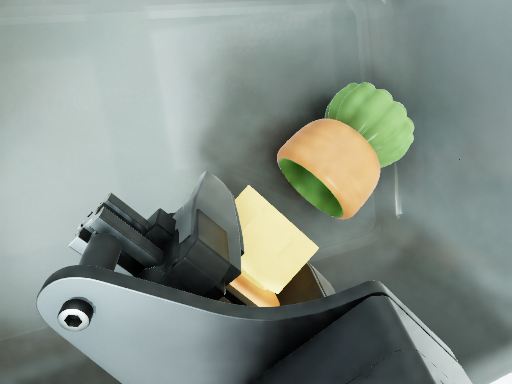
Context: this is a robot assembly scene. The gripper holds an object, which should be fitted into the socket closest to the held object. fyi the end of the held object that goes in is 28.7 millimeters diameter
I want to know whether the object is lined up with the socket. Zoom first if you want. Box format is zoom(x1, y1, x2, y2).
zoom(200, 70, 440, 310)
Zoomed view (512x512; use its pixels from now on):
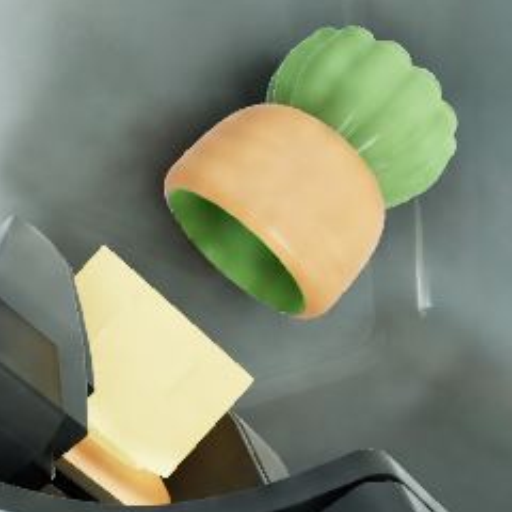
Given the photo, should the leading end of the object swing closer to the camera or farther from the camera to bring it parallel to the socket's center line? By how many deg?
farther, 11 deg
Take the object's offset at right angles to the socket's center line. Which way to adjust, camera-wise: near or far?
Far.
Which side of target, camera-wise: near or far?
Near.
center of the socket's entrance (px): (235, 252)
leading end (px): (178, 310)
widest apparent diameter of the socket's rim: 177 px
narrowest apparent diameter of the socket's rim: 50 px
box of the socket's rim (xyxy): [169, 189, 304, 312]
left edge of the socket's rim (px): (169, 193)
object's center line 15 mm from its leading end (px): (111, 386)
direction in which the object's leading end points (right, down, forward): [0.66, -0.75, 0.00]
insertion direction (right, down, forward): [0.68, -0.71, 0.19]
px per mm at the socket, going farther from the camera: 1.6
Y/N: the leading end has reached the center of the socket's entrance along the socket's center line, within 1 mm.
no
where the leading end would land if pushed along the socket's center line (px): (256, 225)
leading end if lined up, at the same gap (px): (166, 328)
